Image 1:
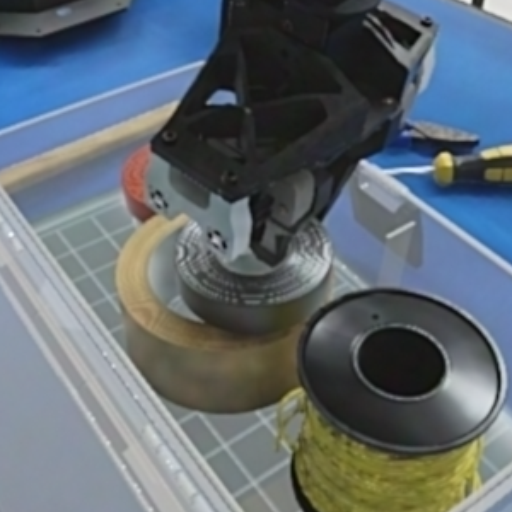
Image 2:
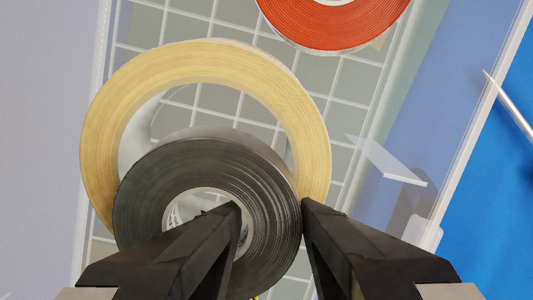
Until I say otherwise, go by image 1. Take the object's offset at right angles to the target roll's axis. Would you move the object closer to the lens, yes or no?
No
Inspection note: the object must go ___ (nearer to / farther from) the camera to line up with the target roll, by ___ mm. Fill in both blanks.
Farther from, 9 mm
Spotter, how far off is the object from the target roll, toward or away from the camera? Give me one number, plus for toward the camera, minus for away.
+9 mm
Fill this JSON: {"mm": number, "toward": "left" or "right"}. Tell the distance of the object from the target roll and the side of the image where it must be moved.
{"mm": 14, "toward": "left"}
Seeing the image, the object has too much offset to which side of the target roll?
The right
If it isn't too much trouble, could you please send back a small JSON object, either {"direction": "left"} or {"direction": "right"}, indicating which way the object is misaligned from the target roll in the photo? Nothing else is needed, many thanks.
{"direction": "right"}
